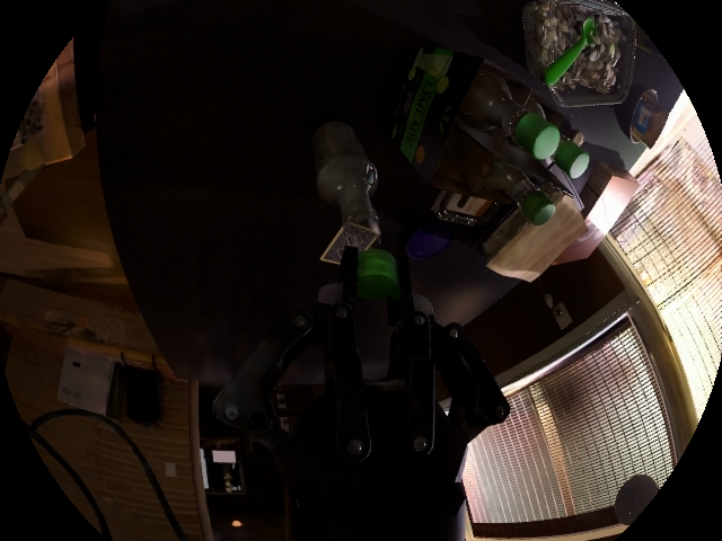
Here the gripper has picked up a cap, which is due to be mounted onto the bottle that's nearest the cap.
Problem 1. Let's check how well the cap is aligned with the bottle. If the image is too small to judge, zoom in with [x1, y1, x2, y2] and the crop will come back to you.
[300, 190, 420, 310]
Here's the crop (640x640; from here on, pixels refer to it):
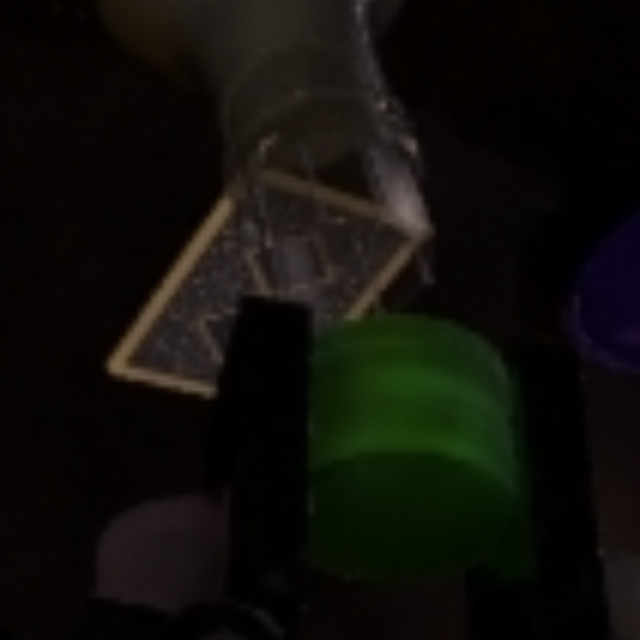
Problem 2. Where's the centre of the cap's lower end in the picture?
(392, 388)
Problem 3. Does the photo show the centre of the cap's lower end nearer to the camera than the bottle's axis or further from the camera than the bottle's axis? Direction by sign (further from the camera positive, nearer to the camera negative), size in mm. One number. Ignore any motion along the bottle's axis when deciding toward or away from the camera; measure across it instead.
+0.2
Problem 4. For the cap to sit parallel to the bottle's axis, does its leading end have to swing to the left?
Yes
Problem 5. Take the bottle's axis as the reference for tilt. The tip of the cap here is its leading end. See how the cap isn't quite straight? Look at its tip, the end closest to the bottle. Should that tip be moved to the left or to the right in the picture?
Left
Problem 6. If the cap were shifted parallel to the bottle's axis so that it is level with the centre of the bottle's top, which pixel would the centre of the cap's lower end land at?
(357, 274)
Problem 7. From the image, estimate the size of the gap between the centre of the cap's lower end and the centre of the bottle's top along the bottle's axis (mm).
17.4 mm
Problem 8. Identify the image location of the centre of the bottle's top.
(355, 273)
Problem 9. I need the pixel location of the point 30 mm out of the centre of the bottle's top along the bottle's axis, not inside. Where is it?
(419, 481)
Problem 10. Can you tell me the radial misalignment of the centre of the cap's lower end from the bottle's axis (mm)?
0.3 mm
